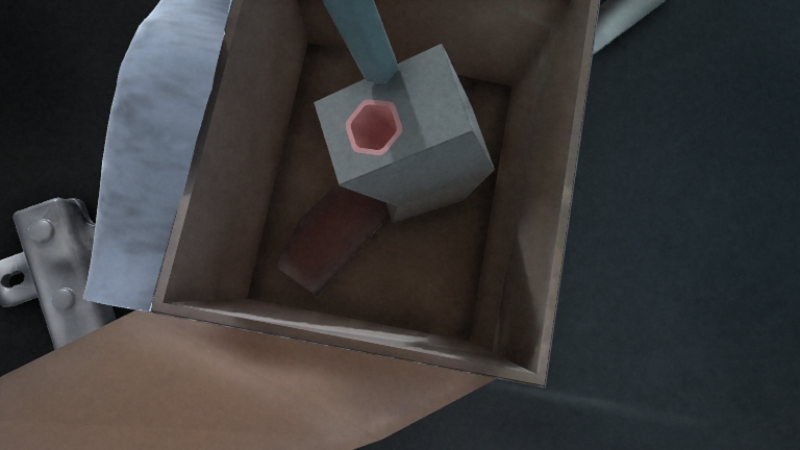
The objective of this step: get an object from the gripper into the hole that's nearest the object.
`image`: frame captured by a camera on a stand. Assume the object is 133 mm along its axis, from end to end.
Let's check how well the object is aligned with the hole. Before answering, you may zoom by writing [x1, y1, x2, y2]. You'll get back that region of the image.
[230, 0, 480, 250]
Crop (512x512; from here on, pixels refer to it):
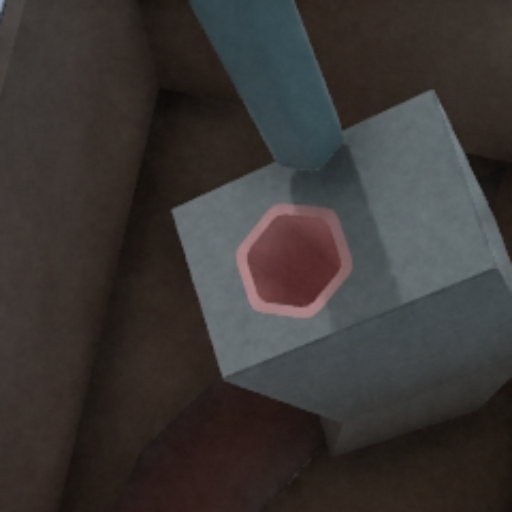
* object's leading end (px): (306, 137)
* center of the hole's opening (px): (293, 260)
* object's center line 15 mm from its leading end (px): (271, 61)
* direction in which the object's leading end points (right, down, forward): [0.18, 0.16, 0.97]
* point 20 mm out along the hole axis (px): (219, 203)
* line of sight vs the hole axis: 25°
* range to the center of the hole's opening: 11.2 cm
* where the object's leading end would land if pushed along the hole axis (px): (312, 144)
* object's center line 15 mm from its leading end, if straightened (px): (254, 77)

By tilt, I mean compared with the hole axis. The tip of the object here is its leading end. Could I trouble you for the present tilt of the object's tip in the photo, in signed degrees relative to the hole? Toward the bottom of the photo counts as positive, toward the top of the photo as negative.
+5°

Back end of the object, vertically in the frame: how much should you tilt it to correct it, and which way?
5°, down

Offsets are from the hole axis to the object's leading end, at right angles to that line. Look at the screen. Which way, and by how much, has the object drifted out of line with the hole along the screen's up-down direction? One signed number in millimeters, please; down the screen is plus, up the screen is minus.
-13 mm

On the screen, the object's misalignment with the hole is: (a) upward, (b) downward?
(a) upward

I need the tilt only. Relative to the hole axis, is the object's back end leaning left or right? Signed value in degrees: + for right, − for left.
+6

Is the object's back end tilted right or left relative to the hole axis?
right
